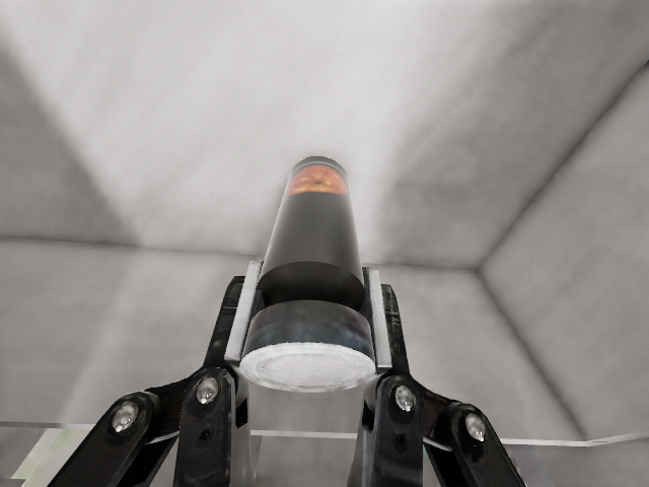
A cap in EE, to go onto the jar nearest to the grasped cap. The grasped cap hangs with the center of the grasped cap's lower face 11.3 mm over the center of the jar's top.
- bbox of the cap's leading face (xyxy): [250, 300, 370, 355]
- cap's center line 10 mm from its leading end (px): (309,364)
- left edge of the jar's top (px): (255,295)
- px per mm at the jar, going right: 2.7
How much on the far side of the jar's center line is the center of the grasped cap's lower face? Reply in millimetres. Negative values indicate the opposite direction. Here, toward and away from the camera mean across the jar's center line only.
+3.4
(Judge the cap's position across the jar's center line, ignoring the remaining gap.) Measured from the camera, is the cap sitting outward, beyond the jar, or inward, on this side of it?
Outward
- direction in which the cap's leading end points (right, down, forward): [0.00, -0.68, 0.73]
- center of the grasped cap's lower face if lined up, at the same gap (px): (308,327)
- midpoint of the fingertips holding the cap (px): (314,269)
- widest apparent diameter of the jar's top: 110 px
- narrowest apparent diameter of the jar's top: 65 px
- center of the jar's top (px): (310,298)
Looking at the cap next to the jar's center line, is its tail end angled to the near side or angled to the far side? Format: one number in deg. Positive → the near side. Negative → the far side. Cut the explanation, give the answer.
-1.2
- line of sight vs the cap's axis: 65.1°
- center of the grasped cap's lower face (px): (310,332)
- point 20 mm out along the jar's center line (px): (306,355)
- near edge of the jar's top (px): (313,261)
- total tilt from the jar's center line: 1.4°
